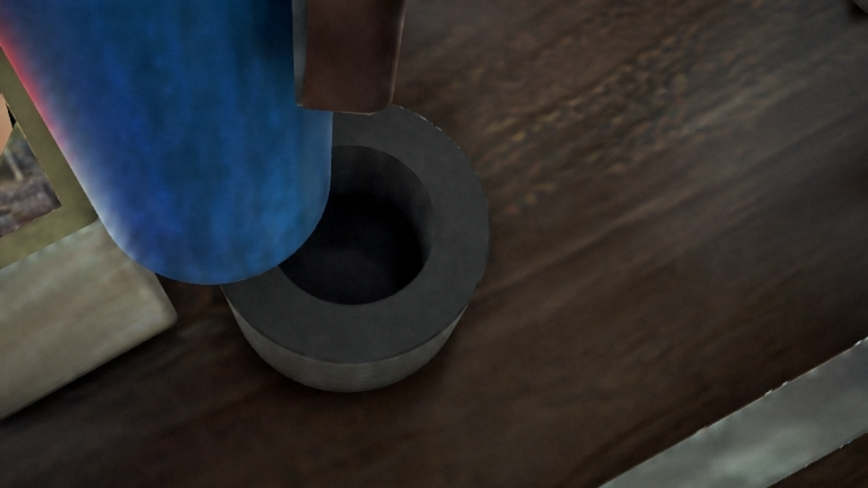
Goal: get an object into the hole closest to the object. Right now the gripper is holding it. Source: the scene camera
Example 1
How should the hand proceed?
Swing the object's upper end 4 degrees closer to the camera, pivoting on its bottom. Move the object 19.0 mm right and 6.6 mm farther from the camera. Then guide it straight in.

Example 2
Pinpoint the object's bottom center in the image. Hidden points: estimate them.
(215, 178)

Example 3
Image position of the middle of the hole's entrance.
(351, 222)

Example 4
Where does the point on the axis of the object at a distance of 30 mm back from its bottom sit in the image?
(181, 38)

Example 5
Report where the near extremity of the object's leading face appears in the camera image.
(224, 285)

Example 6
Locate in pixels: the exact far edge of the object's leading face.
(206, 80)

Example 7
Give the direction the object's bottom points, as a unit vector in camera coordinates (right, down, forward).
[-0.12, 0.37, 0.92]

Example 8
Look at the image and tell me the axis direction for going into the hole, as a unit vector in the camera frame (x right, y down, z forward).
[-0.11, 0.31, 0.94]

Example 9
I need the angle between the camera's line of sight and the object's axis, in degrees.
27 degrees

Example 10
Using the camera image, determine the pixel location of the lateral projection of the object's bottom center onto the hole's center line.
(357, 117)

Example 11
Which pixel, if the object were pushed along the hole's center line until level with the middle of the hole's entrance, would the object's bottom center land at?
(246, 270)
